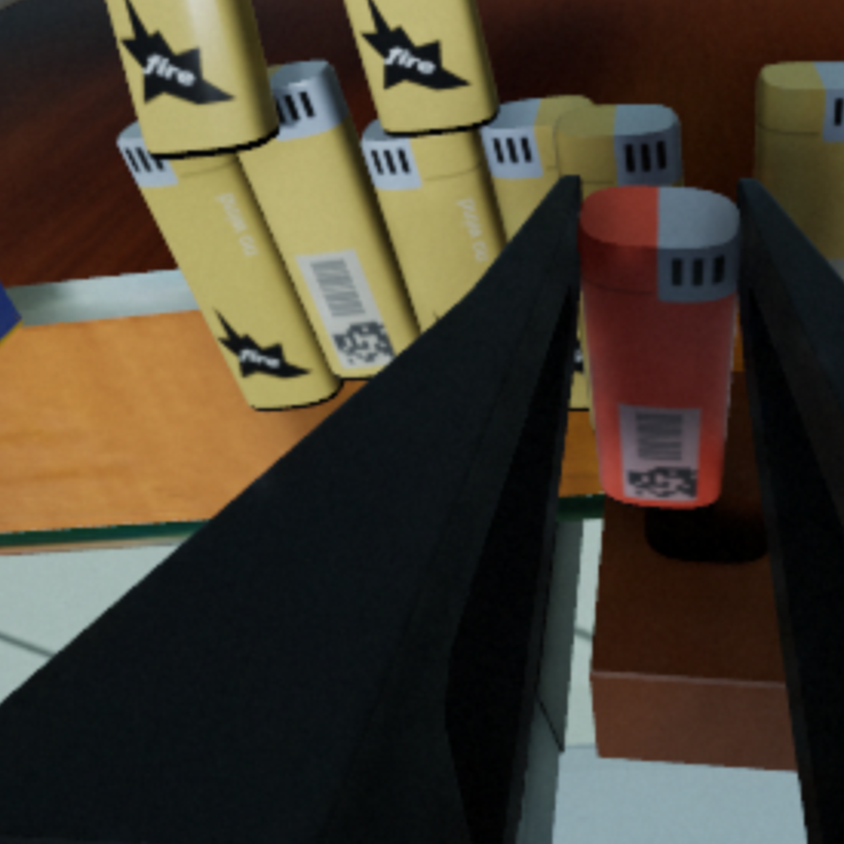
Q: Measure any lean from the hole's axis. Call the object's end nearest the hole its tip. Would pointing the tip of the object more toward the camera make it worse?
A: No

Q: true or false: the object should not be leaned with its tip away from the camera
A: true

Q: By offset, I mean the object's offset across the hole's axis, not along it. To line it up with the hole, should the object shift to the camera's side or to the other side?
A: the camera's side

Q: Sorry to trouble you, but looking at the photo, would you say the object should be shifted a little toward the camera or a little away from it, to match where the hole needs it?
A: toward

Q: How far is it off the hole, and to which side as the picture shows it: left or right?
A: 9.4 mm to the left

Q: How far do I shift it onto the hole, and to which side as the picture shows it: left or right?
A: 9.4 mm to the right
